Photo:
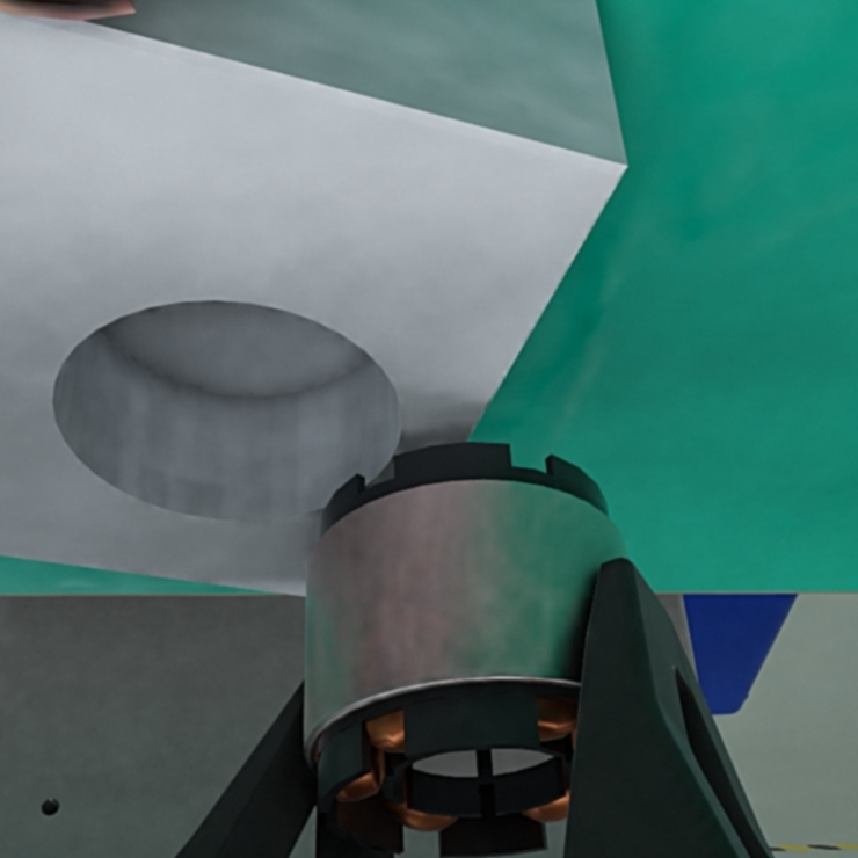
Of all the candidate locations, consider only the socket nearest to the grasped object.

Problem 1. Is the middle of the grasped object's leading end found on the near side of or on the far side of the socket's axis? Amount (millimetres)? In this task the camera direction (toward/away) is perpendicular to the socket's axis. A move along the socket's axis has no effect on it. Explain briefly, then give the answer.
Leading end at (463, 528), socket at (230, 423)
Gap along the axis ≈ 9.3 mm
Pushed straight in, it lands at (460, 476)
Its miss has a component of 51.5 px to the far side
Scale that way ≈ 4.35 px/mm
Offset = 51.5 / 4.35 = 11.8 mm
Answer: far side, 11.8 mm
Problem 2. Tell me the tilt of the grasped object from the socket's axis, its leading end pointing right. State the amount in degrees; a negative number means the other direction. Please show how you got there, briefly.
Leading end at (463, 528)
30 mm back along its center line: (478, 725)
If it were straight, that would be at (476, 723)
The difference has a component of 1.9 px right
At about 7.77 px/mm, that's 1.9 / 7.77 = 0.2 mm
Its rear end leans asin(0.2 / 30) = 0° that way
Answer: 0
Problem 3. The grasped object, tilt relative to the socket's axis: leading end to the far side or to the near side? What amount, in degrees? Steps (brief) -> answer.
Leading end at (463, 528)
30 mm back along its center line: (478, 725)
If it were straight, that would be at (476, 723)
The difference has a component of 1.5 px to the far side
At about 3.32 px/mm, that's 1.5 / 3.32 = 0.5 mm
Its rear end leans asin(0.5 / 30) = 1° that way, so its leading end points to the near side
Answer: near side, 1°
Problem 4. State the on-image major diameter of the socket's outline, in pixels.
350 px
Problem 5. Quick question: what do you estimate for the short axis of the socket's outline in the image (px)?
217 px
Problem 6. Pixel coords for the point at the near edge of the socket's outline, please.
(213, 300)
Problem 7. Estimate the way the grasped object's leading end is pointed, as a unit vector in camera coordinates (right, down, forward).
[-0.05, -0.85, 0.53]
